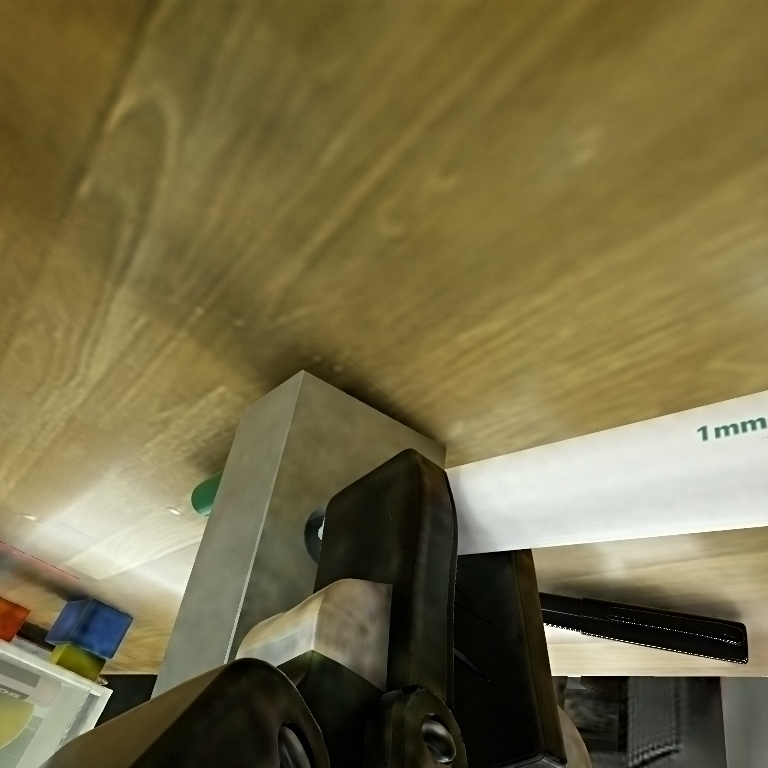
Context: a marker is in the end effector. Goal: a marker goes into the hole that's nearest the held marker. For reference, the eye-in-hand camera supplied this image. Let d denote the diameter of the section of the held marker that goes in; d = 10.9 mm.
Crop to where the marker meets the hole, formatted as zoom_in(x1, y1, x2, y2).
zoom_in(220, 460, 390, 630)
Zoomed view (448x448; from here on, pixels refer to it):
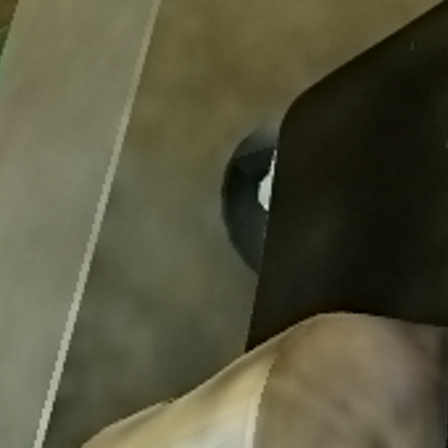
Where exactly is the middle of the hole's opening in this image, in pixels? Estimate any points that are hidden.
(290, 202)
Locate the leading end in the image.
(266, 194)
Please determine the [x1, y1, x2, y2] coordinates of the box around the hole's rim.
[221, 122, 355, 286]
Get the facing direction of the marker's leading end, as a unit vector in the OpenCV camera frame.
[-0.67, 0.28, 0.69]
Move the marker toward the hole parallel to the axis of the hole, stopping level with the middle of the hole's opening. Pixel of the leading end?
(250, 199)
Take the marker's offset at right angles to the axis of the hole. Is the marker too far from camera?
No
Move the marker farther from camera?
Yes
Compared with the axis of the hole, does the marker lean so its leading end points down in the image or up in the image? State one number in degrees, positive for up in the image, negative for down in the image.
4
